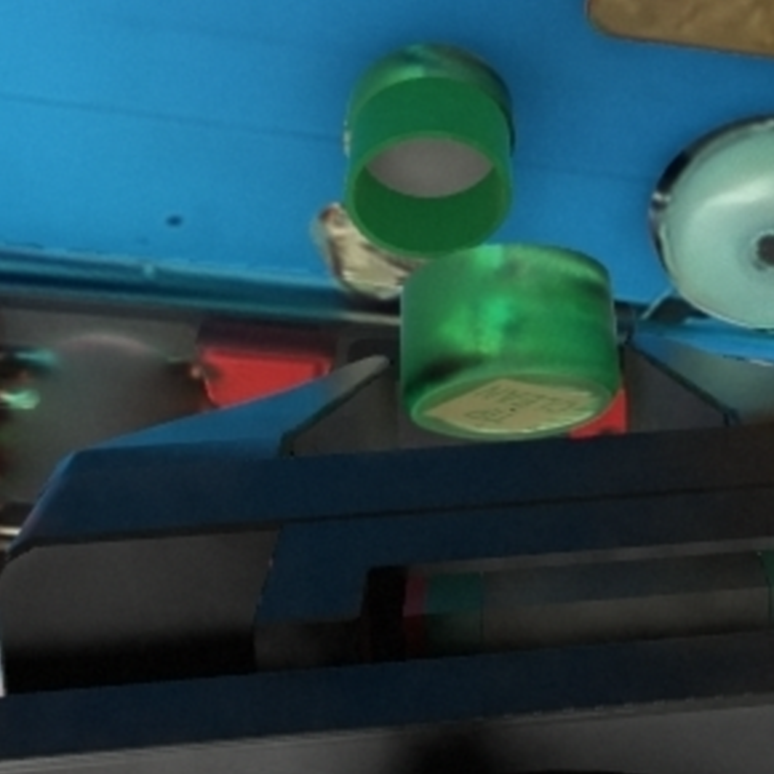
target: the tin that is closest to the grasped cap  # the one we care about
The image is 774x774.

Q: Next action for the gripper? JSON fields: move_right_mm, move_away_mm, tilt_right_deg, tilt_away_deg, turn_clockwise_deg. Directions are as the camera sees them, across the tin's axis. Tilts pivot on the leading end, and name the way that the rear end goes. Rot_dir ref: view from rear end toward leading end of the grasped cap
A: {"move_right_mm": -11.4, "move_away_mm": 0.6, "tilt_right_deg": -1, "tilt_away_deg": -21, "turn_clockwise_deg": 0}
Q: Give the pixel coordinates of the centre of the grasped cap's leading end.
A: [507, 289]
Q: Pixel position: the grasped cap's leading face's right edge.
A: [610, 284]
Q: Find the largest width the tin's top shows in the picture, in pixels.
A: 169 px
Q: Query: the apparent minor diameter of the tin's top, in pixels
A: 128 px
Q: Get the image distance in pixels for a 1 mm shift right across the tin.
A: 6.4
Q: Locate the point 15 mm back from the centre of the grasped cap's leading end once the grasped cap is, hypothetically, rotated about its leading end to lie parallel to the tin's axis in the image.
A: [511, 373]
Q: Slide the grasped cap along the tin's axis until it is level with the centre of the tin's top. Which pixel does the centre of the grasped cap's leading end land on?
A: [502, 191]
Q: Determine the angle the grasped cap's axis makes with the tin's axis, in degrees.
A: 21.2 degrees
